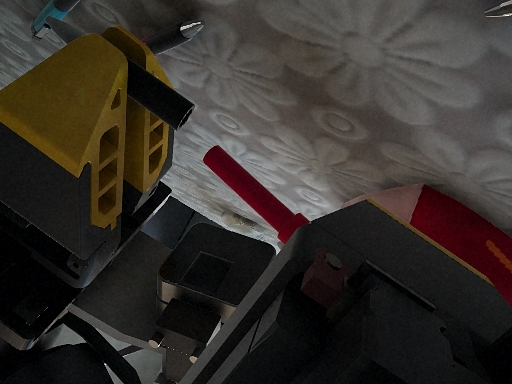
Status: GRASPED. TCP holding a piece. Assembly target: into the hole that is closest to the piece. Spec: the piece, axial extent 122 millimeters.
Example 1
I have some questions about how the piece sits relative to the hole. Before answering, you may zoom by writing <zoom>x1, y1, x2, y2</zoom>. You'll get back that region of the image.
<zoom>110, 80, 270, 240</zoom>
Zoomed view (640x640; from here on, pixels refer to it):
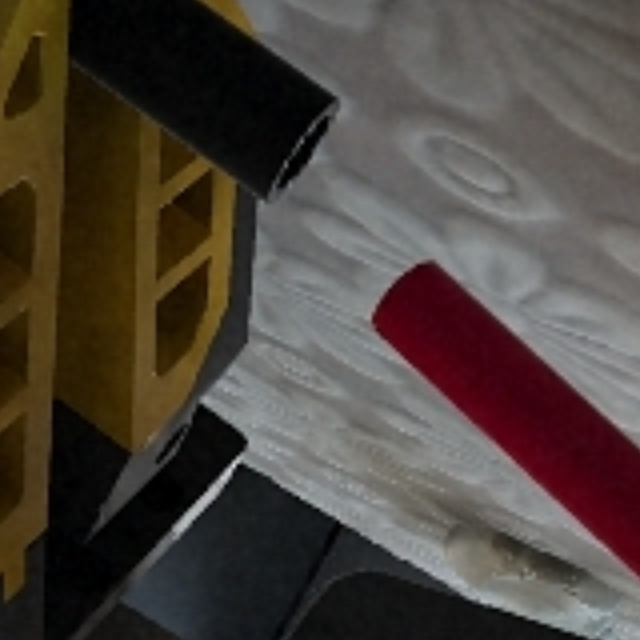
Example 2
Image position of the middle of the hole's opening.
(304, 152)
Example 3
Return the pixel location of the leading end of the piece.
(406, 297)
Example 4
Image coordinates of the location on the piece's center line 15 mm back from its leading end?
(534, 414)
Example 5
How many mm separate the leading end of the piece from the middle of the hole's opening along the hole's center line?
13.9 mm
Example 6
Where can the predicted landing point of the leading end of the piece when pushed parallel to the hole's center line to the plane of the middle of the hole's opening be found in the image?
(267, 198)
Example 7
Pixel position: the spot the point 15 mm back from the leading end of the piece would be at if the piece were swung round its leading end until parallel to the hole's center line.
(554, 403)
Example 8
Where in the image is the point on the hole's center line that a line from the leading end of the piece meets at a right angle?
(441, 250)
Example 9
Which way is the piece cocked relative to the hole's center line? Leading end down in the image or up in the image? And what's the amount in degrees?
6.1 degrees up
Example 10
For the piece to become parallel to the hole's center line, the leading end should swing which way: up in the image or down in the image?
down
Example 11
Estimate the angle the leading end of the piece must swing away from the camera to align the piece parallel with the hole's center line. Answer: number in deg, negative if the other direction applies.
-19.1
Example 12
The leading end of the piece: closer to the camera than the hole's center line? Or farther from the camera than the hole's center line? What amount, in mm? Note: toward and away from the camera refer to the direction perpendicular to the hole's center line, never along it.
2.1 mm closer
